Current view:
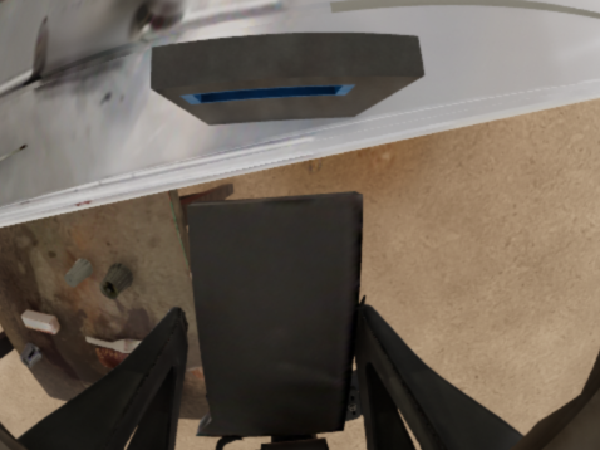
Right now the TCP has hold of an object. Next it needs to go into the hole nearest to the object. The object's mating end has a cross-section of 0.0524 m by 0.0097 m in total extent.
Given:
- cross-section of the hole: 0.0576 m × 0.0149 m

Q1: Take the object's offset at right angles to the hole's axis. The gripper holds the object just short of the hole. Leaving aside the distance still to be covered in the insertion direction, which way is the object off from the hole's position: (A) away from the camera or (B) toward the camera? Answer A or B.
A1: B
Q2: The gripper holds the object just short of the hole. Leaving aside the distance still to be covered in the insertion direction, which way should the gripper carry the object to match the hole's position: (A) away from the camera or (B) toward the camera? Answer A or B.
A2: A
